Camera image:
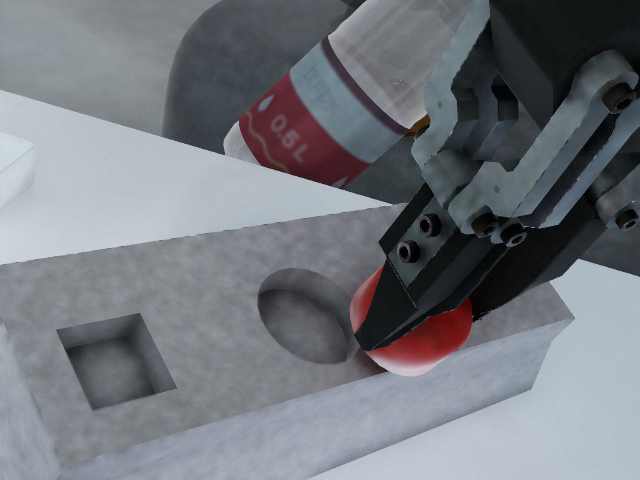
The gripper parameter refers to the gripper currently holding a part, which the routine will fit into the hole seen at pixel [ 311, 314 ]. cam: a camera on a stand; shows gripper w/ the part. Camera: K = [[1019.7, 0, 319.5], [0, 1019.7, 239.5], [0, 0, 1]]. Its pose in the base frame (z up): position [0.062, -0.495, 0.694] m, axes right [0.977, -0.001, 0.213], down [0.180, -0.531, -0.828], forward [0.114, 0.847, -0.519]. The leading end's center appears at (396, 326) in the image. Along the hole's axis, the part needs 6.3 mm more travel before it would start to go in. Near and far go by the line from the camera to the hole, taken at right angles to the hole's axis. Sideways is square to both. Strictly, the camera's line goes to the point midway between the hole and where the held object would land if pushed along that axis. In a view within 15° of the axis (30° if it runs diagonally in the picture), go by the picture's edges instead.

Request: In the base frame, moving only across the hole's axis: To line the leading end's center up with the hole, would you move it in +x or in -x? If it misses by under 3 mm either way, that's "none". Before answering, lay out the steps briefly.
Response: Move right ≈ -21.1 mm, along [0.86, -0.40, -0.31]
Move away from the camera ≈ -11.7 mm, along [0.45, 0.89, 0.11]
x: -21.1 × 0.86 + -11.7 × 0.45 = -23.4 mm
Answer: -x

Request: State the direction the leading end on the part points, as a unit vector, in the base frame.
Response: [-0.30, 0.34, -0.89]

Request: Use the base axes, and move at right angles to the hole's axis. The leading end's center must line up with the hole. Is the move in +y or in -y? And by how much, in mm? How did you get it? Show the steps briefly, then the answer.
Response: Move right ≈ -21.1 mm, along [0.86, -0.40, -0.31]
Move away from the camera ≈ -11.7 mm, along [0.45, 0.89, 0.11]
y: -21.1 × -0.4 + -11.7 × 0.89 = -2.0 mm
Answer: -y, 2.0 mm

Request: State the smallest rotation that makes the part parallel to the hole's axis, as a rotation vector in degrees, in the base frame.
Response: [-6, -4, 1]

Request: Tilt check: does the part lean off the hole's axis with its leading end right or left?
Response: Left

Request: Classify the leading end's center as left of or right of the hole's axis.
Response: Right

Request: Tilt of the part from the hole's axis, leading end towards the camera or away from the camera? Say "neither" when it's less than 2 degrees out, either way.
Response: Away

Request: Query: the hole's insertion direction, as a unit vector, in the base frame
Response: [-0.23, 0.23, -0.94]

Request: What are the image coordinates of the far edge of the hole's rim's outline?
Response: (337, 284)

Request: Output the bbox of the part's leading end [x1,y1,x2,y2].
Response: [349, 279, 441, 376]

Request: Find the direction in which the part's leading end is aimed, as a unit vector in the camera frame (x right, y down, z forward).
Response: [-0.48, 0.51, 0.71]

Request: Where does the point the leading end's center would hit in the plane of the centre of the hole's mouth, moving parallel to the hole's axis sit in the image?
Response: (386, 338)
